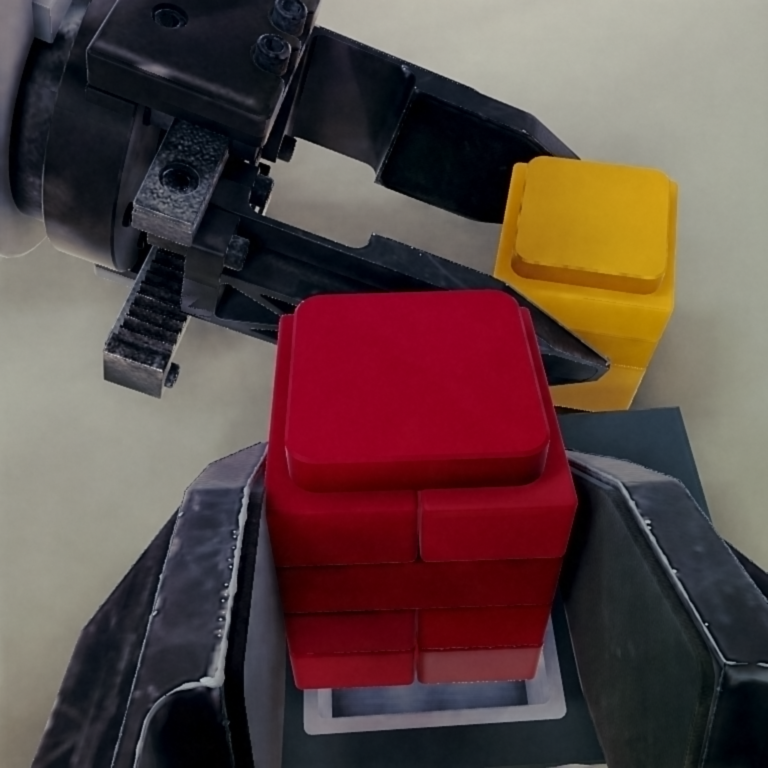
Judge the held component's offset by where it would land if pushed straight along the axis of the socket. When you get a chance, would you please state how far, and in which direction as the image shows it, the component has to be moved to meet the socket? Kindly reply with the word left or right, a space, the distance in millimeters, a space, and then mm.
right 2.3 mm
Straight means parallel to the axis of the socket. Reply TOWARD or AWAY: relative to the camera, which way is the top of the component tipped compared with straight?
AWAY
